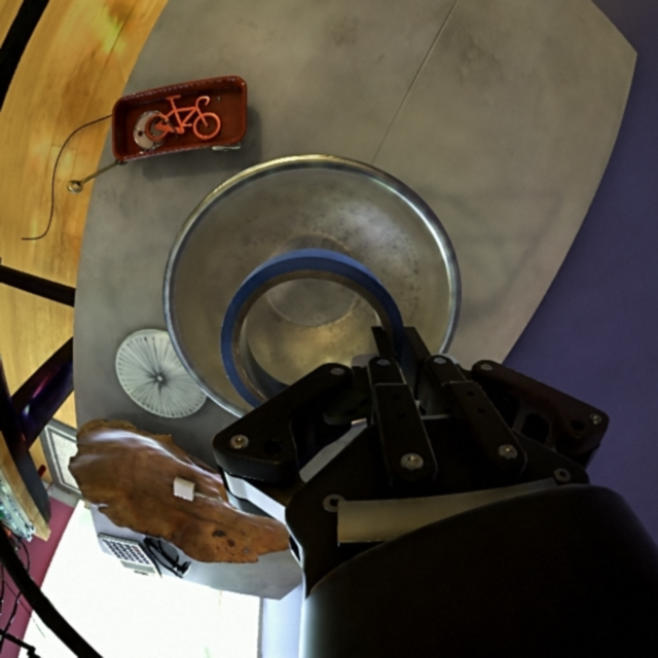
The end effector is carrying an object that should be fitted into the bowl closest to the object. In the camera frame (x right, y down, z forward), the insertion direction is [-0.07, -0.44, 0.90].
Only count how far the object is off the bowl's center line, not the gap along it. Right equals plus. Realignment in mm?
2 mm
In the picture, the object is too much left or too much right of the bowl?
Too much left
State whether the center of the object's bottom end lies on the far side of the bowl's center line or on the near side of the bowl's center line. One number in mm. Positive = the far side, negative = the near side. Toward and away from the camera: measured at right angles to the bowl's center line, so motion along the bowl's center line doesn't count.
-2
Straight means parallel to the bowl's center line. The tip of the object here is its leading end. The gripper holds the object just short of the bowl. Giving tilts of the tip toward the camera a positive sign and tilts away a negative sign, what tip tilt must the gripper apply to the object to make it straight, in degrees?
+3.3°
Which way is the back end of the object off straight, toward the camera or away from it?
Toward the camera, by 3.3°.
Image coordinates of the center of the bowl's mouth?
(313, 318)
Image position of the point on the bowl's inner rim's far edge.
(320, 428)
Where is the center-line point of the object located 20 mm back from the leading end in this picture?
(311, 348)
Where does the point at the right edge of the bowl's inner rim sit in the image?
(454, 310)
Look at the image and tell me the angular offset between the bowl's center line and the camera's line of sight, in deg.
24.2 degrees
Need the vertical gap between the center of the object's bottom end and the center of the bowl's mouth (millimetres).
24 mm
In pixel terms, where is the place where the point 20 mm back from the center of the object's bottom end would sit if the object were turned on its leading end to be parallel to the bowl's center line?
(312, 350)
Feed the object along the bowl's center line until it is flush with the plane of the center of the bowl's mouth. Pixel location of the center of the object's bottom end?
(310, 315)
